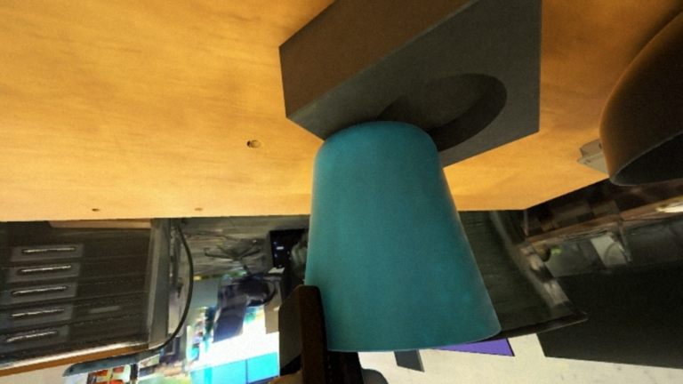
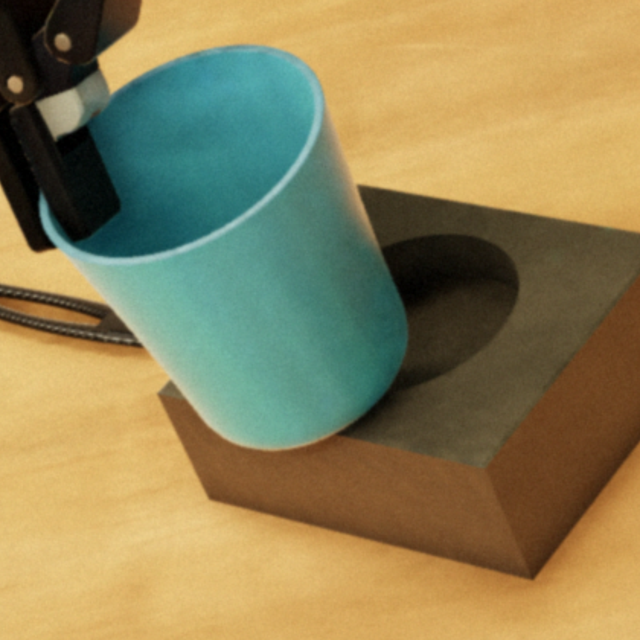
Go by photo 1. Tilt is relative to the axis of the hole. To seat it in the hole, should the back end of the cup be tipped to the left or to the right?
right
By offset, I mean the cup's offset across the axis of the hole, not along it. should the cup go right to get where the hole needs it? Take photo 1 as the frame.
yes
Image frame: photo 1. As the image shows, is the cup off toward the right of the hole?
No
